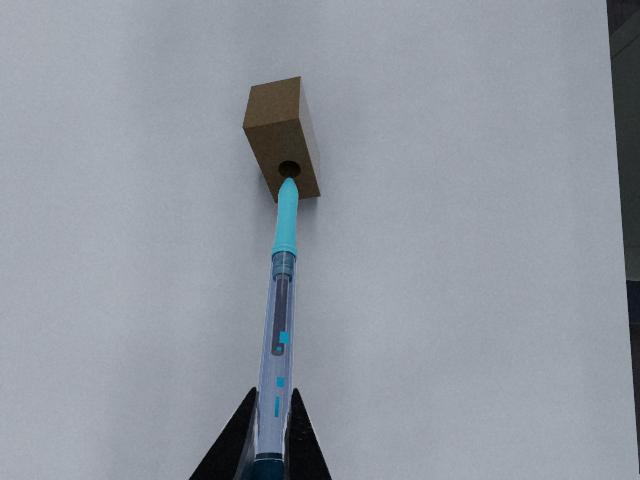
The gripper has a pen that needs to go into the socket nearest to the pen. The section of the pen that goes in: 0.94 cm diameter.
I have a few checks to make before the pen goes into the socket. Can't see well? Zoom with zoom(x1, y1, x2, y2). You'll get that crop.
zoom(240, 130, 340, 230)
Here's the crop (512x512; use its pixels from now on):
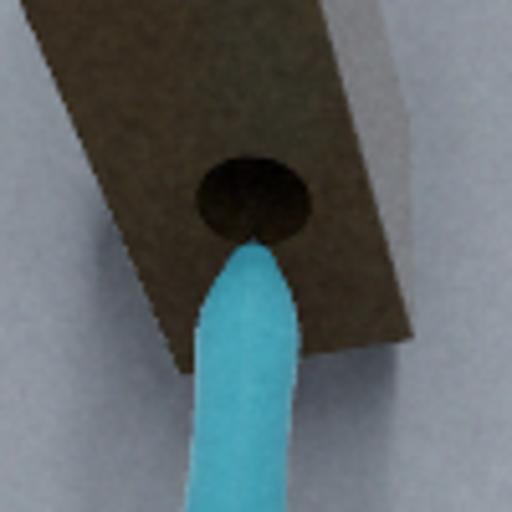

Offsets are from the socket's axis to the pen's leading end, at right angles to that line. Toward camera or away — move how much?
2 mm toward the camera.

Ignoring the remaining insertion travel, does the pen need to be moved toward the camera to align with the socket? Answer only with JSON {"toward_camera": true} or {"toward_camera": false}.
{"toward_camera": true}

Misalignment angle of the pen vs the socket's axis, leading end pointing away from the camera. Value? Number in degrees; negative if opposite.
4

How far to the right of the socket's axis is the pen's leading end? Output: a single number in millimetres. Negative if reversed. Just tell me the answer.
0
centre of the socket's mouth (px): [254, 202]
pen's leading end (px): [255, 228]
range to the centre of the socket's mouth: 17.9 cm
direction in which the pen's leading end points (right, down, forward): [-0.02, -0.73, 0.68]
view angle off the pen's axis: 37°
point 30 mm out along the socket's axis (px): [239, 427]
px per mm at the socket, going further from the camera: 8.0
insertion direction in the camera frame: [-0.01, -0.78, 0.63]
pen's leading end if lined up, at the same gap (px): [253, 213]
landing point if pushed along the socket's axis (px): [256, 218]
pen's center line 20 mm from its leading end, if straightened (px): [246, 374]
